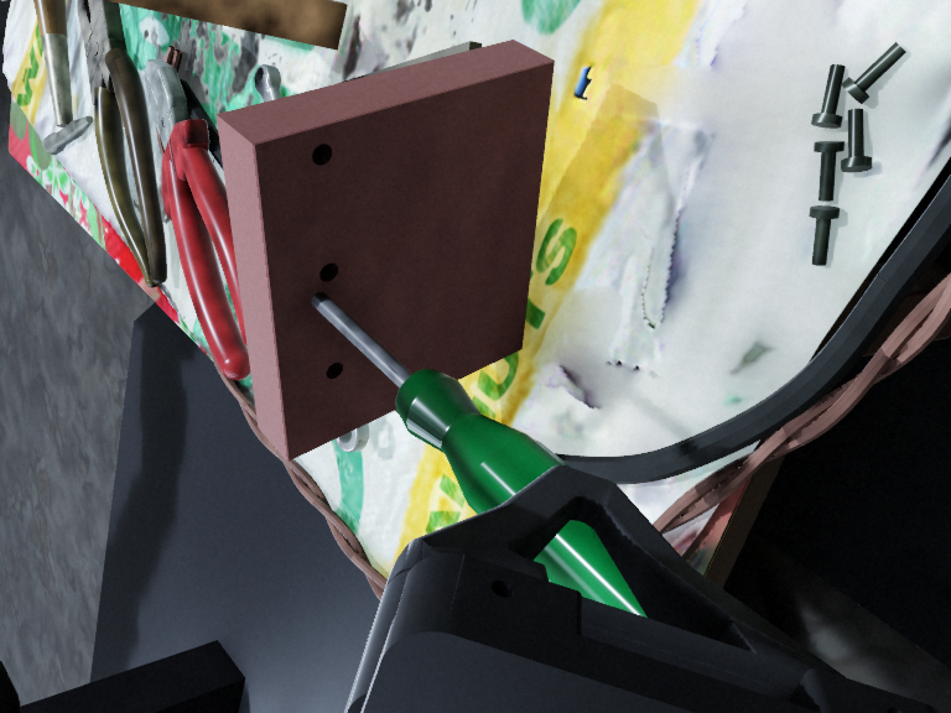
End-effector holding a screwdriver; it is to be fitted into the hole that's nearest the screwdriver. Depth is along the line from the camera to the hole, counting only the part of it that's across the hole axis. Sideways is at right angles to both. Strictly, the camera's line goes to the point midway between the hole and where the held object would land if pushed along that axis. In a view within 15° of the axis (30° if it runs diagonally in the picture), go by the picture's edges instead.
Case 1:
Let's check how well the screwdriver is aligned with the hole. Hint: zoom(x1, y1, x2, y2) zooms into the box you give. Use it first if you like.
zoom(280, 240, 420, 380)
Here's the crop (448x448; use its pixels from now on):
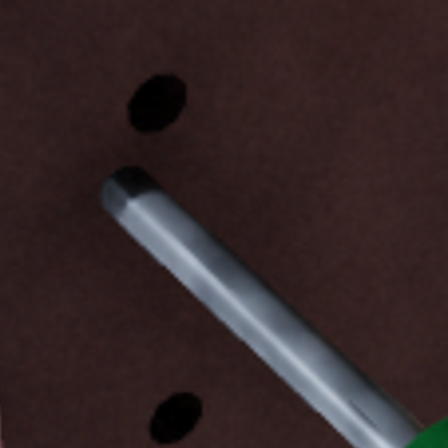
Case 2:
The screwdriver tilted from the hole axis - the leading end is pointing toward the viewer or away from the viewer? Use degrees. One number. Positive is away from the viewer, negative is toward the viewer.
1
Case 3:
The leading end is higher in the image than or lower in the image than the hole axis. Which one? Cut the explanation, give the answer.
Lower
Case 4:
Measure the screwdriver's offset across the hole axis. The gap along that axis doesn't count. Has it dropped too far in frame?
Yes
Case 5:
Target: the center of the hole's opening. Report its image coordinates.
(157, 103)
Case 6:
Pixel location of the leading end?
(122, 186)
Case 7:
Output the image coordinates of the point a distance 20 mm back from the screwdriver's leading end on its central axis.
(243, 299)
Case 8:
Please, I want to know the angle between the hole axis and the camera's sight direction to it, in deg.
44°
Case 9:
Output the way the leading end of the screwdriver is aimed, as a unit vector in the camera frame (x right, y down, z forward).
[-0.62, -0.52, 0.59]
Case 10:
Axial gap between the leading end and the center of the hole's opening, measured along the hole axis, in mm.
1.4 mm
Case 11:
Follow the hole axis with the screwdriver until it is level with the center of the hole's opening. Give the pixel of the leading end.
(114, 179)
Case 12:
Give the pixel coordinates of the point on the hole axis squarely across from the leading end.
(165, 111)
